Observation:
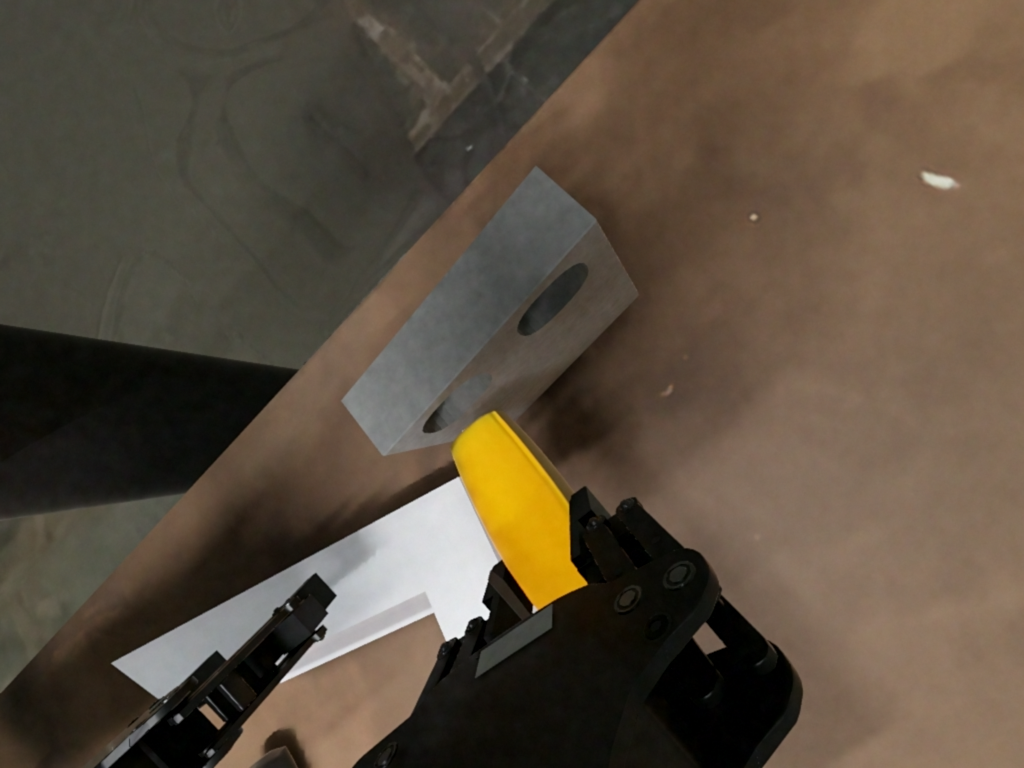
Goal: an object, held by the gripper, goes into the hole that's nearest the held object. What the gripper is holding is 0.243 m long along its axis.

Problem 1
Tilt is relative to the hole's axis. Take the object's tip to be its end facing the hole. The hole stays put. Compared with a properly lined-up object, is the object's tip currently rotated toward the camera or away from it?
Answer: The tip is rotated 8° away from the camera.
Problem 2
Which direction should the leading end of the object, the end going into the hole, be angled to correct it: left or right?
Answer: left
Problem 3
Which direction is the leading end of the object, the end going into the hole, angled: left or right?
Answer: right
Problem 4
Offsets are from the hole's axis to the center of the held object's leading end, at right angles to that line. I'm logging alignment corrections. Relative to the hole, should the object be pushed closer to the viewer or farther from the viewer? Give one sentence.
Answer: It should be pushed closer to the viewer.
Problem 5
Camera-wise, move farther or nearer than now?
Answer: Nearer
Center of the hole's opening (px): x=458, y=404
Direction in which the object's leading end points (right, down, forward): [-0.53, -0.74, 0.41]
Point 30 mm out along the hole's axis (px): x=509, y=465
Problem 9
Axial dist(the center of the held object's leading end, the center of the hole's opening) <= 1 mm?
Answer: No
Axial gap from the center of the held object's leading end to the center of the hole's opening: 9 mm
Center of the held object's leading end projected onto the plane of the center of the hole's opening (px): x=459, y=408
